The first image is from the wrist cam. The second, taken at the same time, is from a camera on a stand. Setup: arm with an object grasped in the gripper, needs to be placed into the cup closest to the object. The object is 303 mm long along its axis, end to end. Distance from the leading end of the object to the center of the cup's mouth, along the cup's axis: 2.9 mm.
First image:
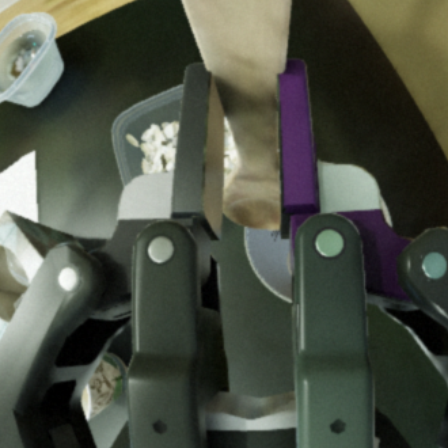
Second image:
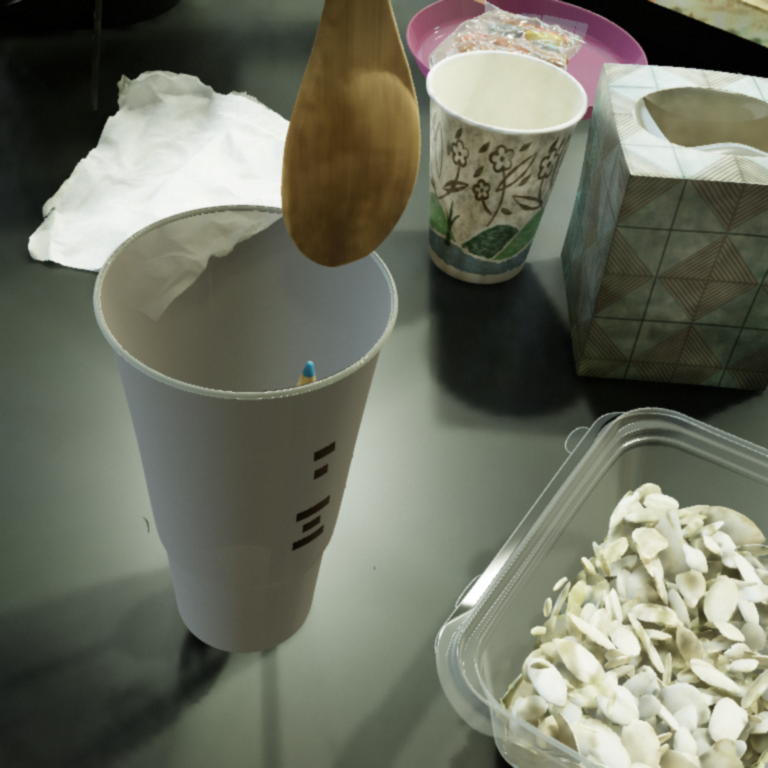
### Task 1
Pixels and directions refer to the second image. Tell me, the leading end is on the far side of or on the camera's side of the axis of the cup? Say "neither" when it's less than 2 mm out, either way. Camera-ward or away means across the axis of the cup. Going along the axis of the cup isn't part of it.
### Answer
far side
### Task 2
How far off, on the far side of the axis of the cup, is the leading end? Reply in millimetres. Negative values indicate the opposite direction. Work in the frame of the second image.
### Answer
+15.1
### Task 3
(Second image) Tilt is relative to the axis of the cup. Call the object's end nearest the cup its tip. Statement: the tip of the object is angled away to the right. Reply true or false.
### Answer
true
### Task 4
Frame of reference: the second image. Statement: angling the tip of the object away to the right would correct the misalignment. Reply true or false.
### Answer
false
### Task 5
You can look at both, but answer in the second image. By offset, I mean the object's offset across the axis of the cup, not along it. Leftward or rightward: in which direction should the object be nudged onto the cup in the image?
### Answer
Leftward
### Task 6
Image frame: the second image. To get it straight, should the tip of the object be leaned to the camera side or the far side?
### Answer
Lean it 2° to the camera side.
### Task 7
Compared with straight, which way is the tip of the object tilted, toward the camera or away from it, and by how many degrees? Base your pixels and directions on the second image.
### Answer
Away from the camera, 2°
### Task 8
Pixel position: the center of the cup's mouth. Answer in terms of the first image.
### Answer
x=319, y=232
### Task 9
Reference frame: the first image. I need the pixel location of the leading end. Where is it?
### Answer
x=265, y=225
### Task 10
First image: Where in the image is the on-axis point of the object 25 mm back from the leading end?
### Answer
x=263, y=217
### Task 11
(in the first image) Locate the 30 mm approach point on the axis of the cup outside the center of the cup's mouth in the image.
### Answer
x=321, y=222
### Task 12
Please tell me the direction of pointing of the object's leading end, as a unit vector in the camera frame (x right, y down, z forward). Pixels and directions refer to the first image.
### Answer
[0.00, 0.31, 0.95]
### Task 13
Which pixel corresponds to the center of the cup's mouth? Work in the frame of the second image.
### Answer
x=248, y=290
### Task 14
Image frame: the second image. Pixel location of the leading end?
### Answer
x=346, y=260
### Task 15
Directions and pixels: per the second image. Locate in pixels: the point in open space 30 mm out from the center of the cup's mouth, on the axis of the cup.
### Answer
x=248, y=214
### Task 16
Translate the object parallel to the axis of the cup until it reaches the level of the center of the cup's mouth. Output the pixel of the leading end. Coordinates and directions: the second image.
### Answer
x=346, y=267
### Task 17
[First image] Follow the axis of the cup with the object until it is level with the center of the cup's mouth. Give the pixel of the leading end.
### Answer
x=265, y=226
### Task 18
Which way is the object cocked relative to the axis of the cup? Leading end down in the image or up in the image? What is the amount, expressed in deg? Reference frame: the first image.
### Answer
1° up
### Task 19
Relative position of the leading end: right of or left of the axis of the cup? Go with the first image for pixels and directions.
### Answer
left
